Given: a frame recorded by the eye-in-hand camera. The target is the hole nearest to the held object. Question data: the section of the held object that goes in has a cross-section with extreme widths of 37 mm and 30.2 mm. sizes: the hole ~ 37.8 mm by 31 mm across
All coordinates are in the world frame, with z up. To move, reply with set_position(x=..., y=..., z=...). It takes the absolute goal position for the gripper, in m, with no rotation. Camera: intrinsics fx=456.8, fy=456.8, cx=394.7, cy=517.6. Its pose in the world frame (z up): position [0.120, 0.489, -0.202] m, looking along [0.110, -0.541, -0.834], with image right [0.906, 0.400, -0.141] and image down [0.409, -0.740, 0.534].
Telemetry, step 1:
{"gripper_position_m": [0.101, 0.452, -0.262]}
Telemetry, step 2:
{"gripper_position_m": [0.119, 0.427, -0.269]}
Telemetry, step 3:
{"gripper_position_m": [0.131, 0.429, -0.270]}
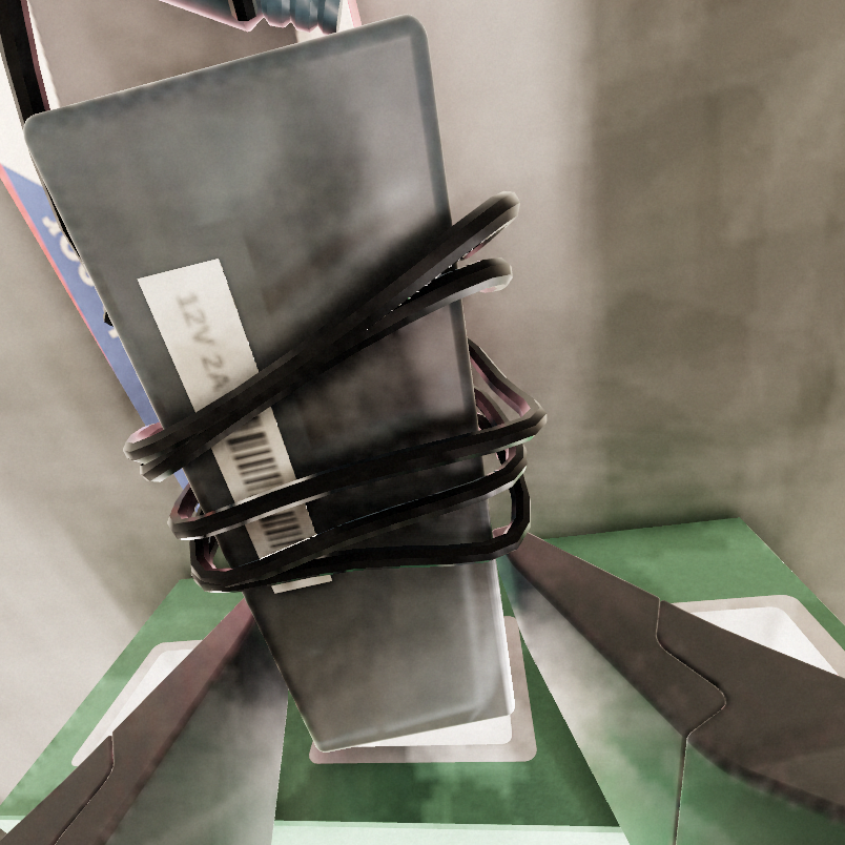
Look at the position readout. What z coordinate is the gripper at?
-0.270 m

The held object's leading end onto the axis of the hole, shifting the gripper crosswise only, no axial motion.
set_position(x=0.131, y=0.429, z=-0.276)
